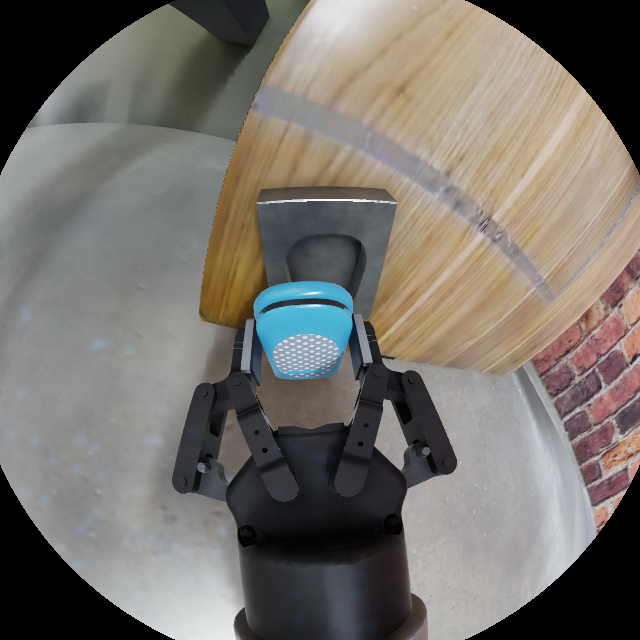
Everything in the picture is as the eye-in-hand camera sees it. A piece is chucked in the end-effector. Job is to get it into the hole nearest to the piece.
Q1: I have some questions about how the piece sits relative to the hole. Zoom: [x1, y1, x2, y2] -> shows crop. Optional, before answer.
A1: [160, 180, 420, 440]
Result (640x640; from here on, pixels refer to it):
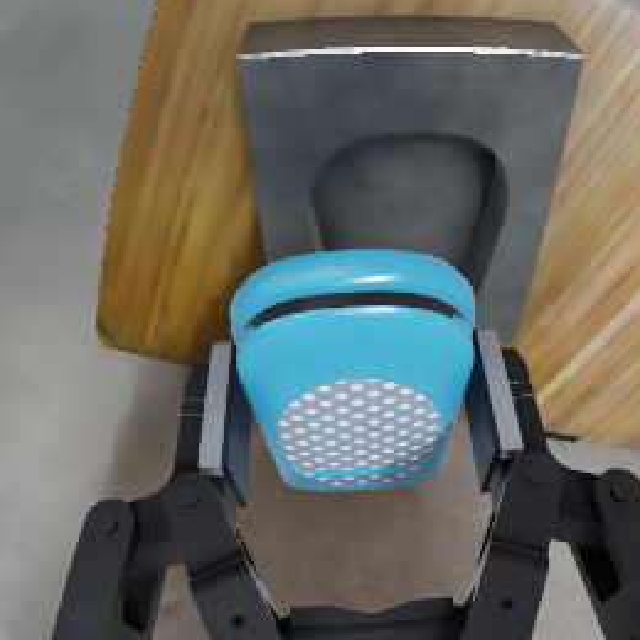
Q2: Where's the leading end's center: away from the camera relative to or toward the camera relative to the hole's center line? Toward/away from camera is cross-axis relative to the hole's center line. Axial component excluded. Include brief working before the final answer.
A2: Leading end at [353, 337], hole at [407, 239]
Gap along the axis ≈ 39.0 mm
Pushed straight in, it lands at [346, 241]
Its miss has a component of 5.3 px toward the camera
Scale that way ≈ 2.49 px/mm
Offset = 5.3 / 2.49 = 2.1 mm
Answer: toward
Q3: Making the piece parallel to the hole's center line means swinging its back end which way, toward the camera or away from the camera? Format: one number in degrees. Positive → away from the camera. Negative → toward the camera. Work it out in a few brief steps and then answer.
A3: If it were straight, the piece would be seen about 49° from end-on
It's seen about 59° from end-on
Its back end leans 59 - 49 = 10° away from the camera, so its leading end points toward the camera
Answer: -10
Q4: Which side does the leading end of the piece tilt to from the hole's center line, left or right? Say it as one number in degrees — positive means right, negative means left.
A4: 2
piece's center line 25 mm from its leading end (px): [358, 426]
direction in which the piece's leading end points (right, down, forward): [-0.08, -0.86, 0.50]
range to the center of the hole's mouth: 18.4 cm
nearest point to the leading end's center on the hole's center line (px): [424, 334]
